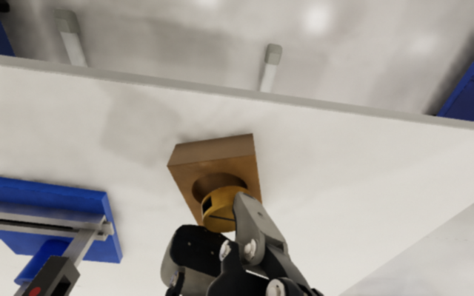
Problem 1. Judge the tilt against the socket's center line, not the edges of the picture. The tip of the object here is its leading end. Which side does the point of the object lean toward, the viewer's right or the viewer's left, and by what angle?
The viewer's left, 12°
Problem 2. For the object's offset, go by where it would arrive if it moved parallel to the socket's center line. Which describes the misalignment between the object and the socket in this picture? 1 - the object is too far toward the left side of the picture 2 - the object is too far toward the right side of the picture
2
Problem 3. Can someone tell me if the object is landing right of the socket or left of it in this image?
It's landing right of it.
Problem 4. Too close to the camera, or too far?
Too far.
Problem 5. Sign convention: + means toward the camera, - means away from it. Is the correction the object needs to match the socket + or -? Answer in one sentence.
The correction is +.
